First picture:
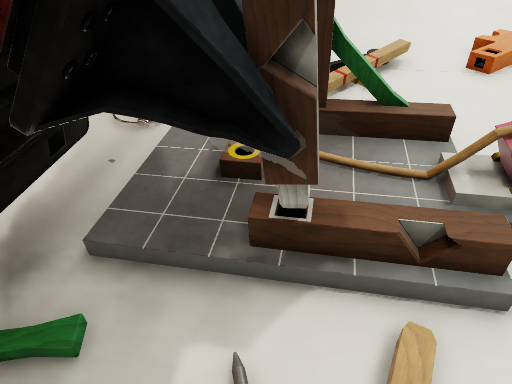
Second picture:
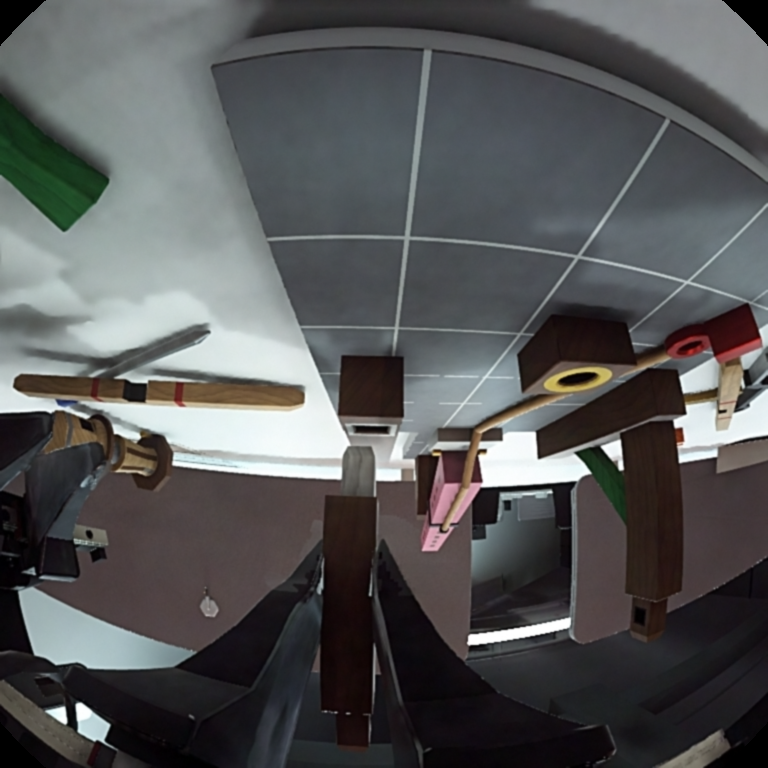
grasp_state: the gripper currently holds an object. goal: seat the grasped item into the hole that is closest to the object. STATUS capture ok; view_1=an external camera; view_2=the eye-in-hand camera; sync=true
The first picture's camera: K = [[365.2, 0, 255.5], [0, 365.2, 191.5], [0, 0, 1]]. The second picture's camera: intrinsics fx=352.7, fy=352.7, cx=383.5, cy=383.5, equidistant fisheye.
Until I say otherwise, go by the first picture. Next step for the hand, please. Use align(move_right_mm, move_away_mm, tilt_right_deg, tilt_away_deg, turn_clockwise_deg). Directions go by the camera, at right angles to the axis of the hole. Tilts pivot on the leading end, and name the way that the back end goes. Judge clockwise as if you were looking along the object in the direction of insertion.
align(-1.5, 3.5, 4, 0, 2)
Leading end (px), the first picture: (295, 202)
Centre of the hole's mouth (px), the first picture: (291, 207)
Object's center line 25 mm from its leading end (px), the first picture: (291, 151)
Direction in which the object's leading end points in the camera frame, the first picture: [0.12, 0.79, 0.61]
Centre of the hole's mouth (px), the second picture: (371, 430)
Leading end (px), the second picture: (360, 449)
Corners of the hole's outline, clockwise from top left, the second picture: (352, 425), (390, 426), (388, 434), (354, 433)
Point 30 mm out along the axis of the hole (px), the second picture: (369, 524)
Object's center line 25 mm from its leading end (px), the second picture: (357, 527)
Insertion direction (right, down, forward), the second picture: [0.01, -0.94, 0.33]
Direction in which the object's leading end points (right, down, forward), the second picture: [0.02, -0.92, 0.40]
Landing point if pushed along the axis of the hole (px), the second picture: (361, 431)
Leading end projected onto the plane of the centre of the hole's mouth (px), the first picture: (295, 213)
